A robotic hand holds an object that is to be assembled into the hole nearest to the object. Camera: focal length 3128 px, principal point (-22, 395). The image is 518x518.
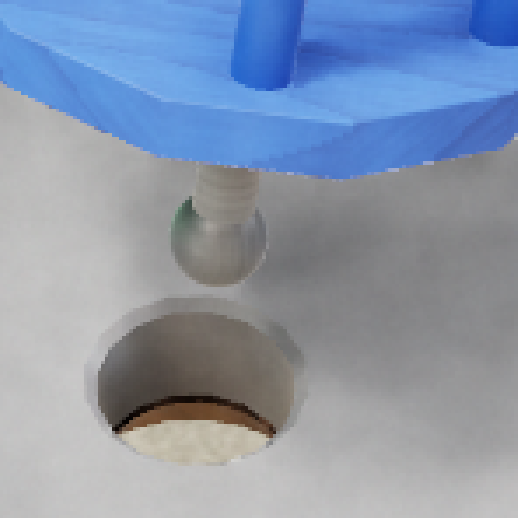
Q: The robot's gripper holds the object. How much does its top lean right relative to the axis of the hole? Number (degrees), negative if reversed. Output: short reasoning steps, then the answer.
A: Lower end at (212, 277)
20 mm back along its center line: (246, 69)
If it were straight, that would be at (215, 100)
The difference has a component of 30.8 px right
At about 13.12 px/mm, that's 30.8 / 13.12 = 2.3 mm
Its top leans asin(2.3 / 20) = 7° that way, so its lower end points left
Final answer: 7
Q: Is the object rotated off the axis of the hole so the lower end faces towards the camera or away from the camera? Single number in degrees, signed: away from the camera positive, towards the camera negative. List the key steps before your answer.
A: If it were straight, the object would be seen about 42° from end-on
It's seen about 54° from end-on
Its top leans 54 - 42 = 12° away from the camera, so its lower end points towards the camera
Final answer: -12
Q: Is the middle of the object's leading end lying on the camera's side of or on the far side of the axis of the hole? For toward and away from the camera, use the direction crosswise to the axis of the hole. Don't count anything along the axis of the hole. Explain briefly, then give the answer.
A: Lower end at (212, 277), hole at (196, 380)
Gap along the axis ≈ 11.4 mm
Pushed straight in, it lands at (210, 369)
Its miss has a component of 11.1 px away from the camera
Scale that way ≈ 9.11 px/mm
Offset = 11.1 / 9.11 = 1.2 mm
Final answer: Far side
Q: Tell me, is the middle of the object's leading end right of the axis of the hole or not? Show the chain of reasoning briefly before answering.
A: Lower end at (212, 277), hole at (196, 380)
Gap along the axis ≈ 11.4 mm
Pushed straight in, it lands at (210, 369)
Its miss has a component of 14.1 px right
Scale that way ≈ 12.0 px/mm
Offset = 14.1 / 12.0 = 1.2 mm
Final answer: Yes
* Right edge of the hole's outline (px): (301, 381)
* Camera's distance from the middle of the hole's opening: 26.2 cm
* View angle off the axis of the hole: 40°
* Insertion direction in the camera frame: [0.04, 0.64, 0.76]
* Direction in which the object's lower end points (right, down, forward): [-0.09, 0.78, 0.62]
